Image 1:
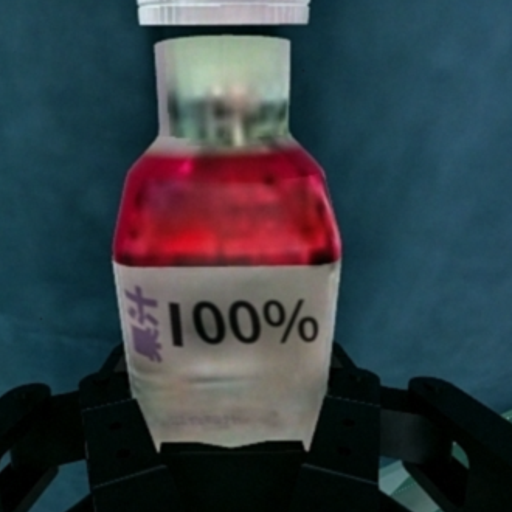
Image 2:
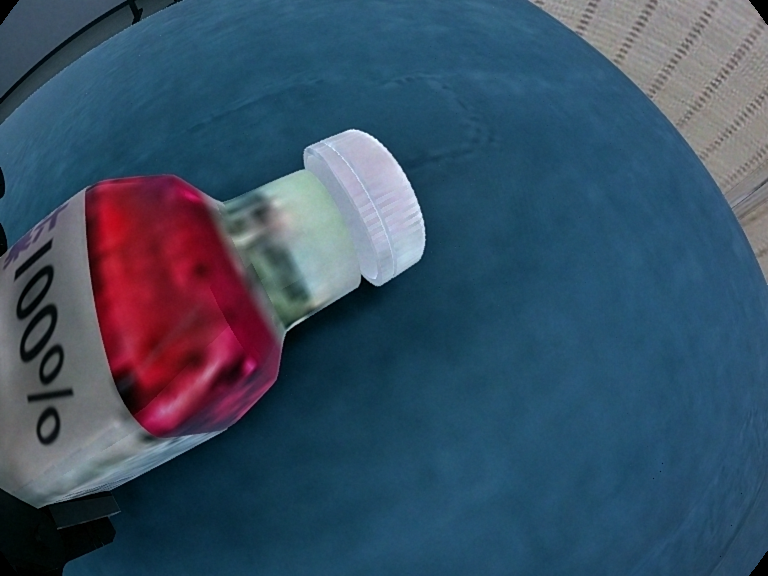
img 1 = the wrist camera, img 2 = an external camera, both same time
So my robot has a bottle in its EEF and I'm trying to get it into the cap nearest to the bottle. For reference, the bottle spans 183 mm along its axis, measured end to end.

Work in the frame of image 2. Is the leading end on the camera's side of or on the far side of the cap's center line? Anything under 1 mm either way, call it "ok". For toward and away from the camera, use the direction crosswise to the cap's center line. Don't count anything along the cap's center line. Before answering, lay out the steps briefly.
Image 2: leading end at [325, 230], cap at [340, 218]
Image 1: leading end at [222, 43], cap at [223, 23]
Let g be the gap along the axis, d the offset away from image 2's camera, and s the offset downward in image 2
s ≈ 0.9 mm
In image 2 it looks 4.5 mm out along the axis: 0.98 g + 0.2 d = 4.5
In image 1 it looks -0.3 mm across the axis (right is positive): -0.51 d + 0.86 s = -0.3
Solving: g = 4.2 mm, d = 2.1 mm
So: Far side
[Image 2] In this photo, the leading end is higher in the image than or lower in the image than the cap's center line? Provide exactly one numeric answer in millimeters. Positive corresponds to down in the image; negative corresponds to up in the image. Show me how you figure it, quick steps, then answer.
Leading end at [325, 230], cap at [340, 218]
Gap along the axis ≈ 4.2 mm
Pushed straight in, it lands at [340, 222]
Its miss has a component of 3.6 px down in the image
Scale that way ≈ 3.92 px/mm
Offset = 3.6 / 3.92 = 0.9 mm
So: +0.9
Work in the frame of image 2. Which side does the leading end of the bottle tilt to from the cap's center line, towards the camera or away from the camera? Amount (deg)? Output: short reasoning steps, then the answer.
If it were straight, the bottle would be seen about 82° from end-on
It's seen about 75° from end-on
Its rear end leans 82 - 75 = 7° towards the camera, so its leading end points away from the camera
So: Away, 7°
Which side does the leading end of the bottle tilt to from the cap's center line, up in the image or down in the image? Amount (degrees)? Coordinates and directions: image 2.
Down, 2°
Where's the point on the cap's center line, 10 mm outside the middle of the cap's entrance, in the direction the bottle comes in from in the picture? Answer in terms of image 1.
[222, 70]
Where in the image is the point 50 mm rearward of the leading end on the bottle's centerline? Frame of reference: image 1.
[224, 233]
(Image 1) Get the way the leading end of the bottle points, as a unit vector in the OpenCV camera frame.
[-0.02, -0.91, -0.42]
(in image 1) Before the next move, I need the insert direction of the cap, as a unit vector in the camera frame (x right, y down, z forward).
[0.00, -0.85, -0.53]
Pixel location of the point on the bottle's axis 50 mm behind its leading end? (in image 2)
[152, 325]
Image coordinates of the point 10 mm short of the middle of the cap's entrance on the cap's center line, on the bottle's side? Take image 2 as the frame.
[304, 237]
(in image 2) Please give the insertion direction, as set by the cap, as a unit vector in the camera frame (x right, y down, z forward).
[0.84, -0.50, 0.21]
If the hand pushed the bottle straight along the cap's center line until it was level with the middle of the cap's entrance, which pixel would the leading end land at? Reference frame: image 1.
[222, 23]
